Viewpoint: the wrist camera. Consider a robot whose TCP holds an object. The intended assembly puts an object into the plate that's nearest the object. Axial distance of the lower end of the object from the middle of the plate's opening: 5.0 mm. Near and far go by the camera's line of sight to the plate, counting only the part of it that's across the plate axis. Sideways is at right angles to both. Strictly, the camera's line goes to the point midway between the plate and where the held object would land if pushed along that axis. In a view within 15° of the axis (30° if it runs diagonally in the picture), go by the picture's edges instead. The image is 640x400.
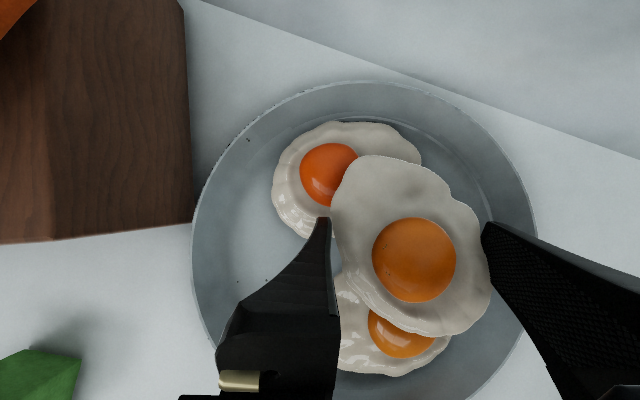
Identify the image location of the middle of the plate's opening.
[367, 253]
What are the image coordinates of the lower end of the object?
[408, 242]
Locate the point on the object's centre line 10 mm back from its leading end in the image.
[417, 243]
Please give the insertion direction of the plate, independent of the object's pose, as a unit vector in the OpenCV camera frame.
[-0.03, 0.03, 1.00]
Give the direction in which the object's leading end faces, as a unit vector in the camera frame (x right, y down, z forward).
[-0.05, 0.13, 0.99]
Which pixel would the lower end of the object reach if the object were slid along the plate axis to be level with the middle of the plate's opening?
[404, 241]
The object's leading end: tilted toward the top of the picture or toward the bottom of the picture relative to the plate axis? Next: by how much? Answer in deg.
6 degrees down
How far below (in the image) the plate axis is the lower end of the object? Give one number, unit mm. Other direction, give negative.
-14.9
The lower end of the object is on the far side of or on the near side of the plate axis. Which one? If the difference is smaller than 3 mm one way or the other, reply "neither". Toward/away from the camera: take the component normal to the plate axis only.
Far side
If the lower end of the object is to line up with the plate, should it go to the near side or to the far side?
Near side
